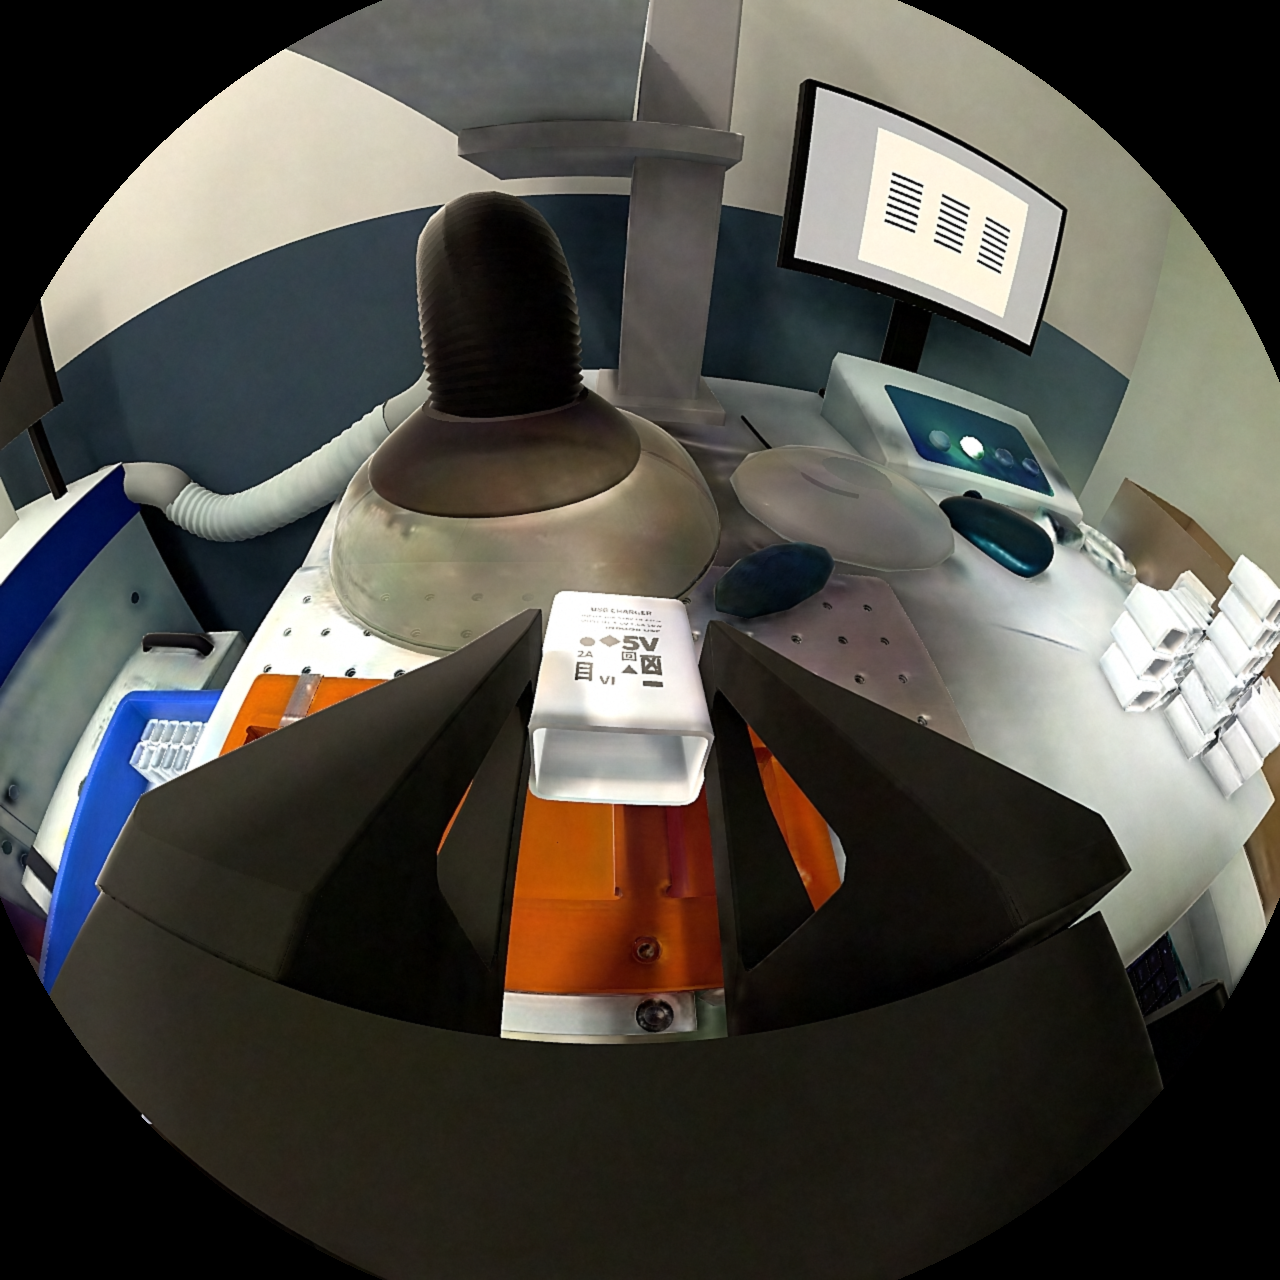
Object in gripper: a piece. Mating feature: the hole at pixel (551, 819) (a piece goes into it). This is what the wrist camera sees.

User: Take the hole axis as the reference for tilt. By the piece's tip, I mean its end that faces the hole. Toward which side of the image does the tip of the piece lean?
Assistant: Left
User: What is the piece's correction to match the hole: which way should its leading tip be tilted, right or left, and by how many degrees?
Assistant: Right, 4 degrees
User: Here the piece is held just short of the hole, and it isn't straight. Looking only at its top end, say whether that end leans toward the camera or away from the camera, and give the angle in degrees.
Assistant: Away from the camera, 9°
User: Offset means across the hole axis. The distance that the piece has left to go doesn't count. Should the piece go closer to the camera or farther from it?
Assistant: Closer
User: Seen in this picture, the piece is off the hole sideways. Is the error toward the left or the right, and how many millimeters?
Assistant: Toward the right, 17.9 mm
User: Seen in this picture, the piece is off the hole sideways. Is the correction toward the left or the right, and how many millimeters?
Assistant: Toward the left, 17.9 mm
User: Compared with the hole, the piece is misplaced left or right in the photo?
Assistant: Right
